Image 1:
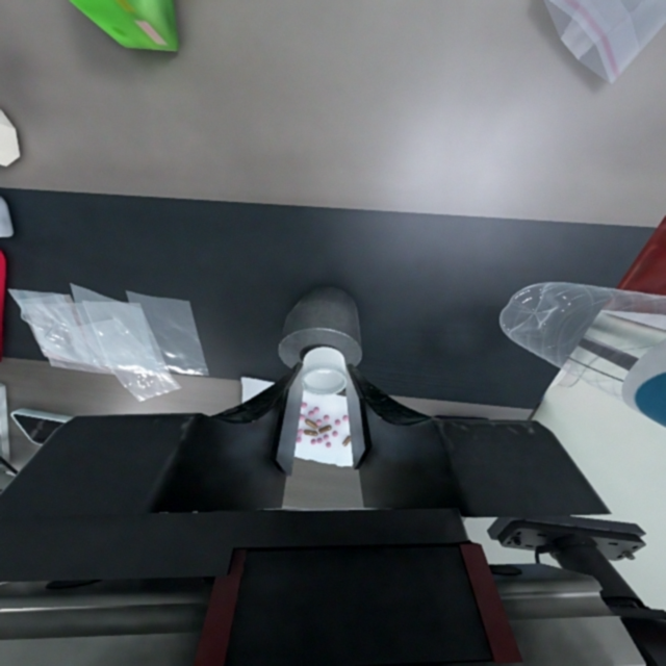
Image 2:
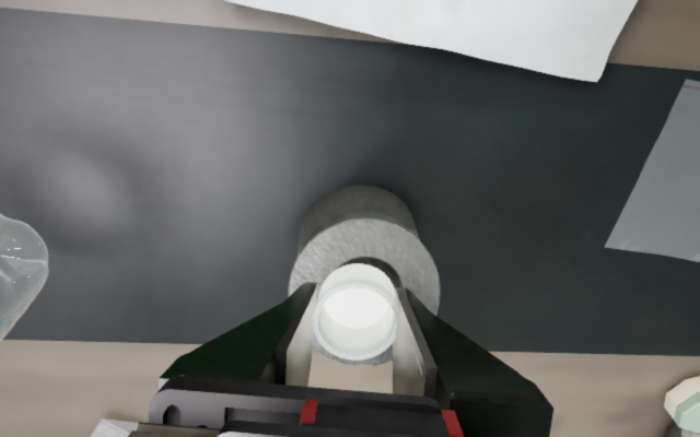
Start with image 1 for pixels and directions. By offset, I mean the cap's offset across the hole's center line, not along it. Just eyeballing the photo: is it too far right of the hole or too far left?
It's too far right.
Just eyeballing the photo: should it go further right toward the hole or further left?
It should go further left.
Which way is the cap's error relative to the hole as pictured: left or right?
Right
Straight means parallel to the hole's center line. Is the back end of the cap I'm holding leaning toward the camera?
Yes.
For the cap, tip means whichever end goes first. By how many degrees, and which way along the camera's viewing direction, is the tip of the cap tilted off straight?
8° away from the camera
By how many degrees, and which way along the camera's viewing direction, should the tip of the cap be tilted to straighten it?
8° toward the camera
